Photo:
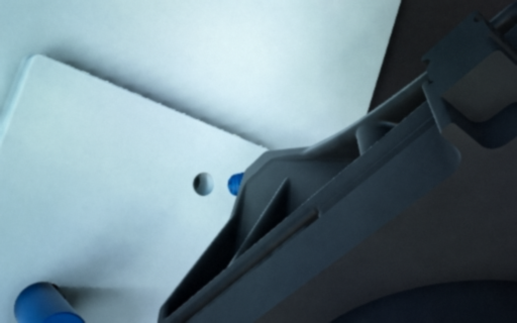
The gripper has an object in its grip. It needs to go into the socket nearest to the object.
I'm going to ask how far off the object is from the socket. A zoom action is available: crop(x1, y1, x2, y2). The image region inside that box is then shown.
crop(160, 120, 270, 230)
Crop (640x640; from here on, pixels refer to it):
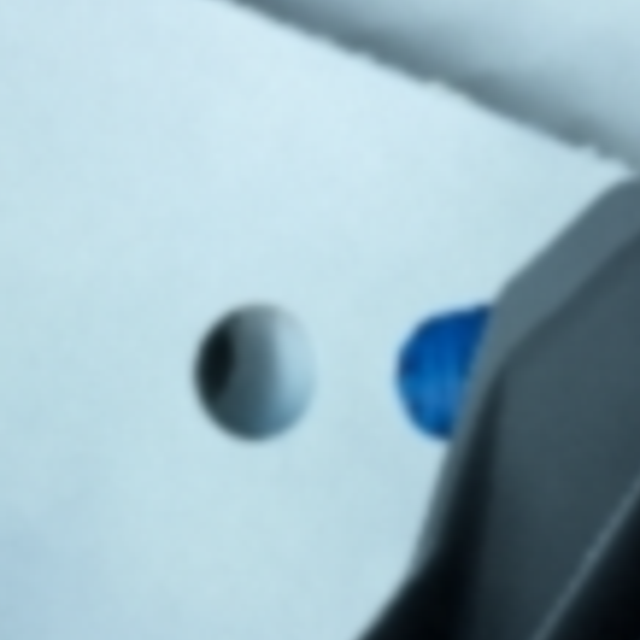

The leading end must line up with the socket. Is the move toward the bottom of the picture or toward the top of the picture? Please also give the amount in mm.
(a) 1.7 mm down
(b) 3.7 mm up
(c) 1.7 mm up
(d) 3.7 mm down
a

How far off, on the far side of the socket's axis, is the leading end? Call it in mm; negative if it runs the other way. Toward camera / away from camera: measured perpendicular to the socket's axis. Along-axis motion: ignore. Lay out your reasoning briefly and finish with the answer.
Leading end at [446, 377], socket at [259, 372]
Gap along the axis ≈ 20.3 mm
Pushed straight in, it lands at [305, 354]
Its miss has a component of 42.7 px further from the camera
Scale that way ≈ 13.4 px/mm
Offset = 42.7 / 13.4 = 3.2 mm
So: 3.2
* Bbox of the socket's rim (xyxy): [197, 305, 319, 438]
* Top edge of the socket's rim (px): [271, 305]
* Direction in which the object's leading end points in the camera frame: [-0.58, 0.14, 0.80]
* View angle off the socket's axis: 25°
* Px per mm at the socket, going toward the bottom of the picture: 14.9
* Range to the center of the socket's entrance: 23.4 cm
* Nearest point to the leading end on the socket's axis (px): [397, 397]
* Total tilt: 12°
